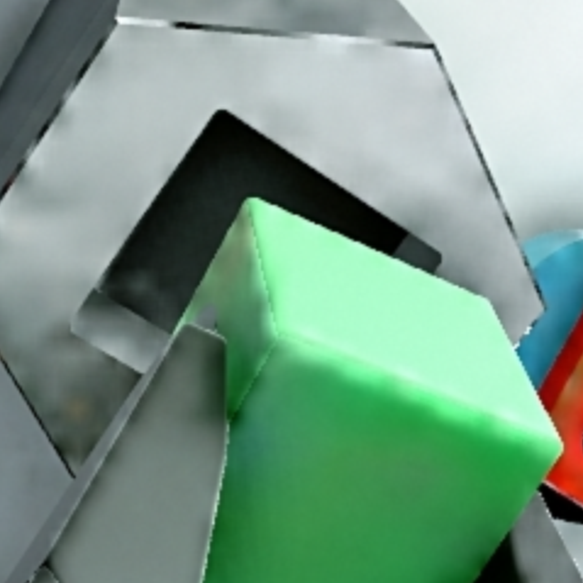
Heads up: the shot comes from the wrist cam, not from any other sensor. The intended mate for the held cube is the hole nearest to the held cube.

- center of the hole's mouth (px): (257, 292)
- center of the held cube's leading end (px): (307, 360)
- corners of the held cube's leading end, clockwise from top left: (247, 191), (491, 299), (360, 508), (123, 421)
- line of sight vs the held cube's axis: 30°
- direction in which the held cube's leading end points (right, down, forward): [-0.17, -0.46, 0.87]
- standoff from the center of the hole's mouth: 16.6 mm
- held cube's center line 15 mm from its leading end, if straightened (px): (321, 425)
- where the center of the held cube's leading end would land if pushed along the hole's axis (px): (296, 301)
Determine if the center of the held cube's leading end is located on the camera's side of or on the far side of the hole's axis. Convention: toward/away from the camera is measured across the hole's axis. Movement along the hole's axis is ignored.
far side
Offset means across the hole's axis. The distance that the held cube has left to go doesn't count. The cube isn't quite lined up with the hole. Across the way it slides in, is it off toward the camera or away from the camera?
away
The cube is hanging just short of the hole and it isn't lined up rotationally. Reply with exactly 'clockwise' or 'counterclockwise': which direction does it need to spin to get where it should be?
clockwise
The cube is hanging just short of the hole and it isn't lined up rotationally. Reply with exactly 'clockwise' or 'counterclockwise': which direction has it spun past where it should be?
counterclockwise
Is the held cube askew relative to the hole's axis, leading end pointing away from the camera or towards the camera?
towards
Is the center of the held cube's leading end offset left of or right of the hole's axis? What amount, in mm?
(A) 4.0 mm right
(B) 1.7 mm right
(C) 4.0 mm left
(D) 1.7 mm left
A
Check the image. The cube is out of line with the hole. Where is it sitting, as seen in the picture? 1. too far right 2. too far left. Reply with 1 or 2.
1
